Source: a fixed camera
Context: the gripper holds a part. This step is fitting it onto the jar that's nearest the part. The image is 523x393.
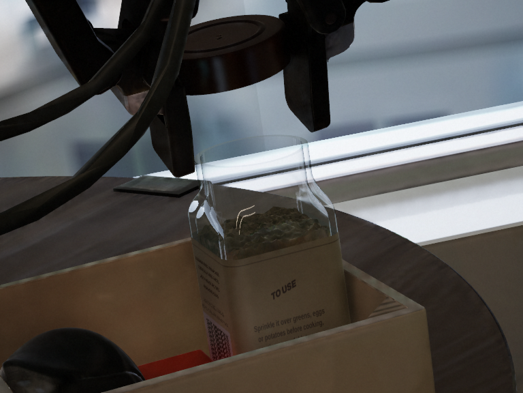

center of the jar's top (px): (251, 150)
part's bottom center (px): (225, 71)
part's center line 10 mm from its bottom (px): (219, 42)
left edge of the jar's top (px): (193, 159)
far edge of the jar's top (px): (248, 136)
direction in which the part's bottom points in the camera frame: [0.20, 0.91, 0.36]
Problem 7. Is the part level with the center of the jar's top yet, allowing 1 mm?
no
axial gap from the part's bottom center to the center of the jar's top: 27.2 mm
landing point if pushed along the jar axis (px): (237, 149)
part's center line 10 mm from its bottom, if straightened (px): (221, 41)
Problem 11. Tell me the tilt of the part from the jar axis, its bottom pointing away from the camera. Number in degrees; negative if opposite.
5
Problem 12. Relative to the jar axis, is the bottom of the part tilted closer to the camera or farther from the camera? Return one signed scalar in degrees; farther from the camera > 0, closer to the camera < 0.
5
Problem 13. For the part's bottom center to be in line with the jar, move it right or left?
right
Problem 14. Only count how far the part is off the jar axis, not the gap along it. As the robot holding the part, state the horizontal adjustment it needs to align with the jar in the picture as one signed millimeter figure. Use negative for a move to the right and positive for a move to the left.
-4.4 mm
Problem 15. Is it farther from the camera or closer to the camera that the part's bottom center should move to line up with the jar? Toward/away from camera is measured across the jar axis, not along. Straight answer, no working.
closer
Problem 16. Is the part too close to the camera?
No.
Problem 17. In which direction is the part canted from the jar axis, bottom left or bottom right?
right
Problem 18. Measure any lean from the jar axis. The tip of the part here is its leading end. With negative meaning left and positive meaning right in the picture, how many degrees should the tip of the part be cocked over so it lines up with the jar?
-4°
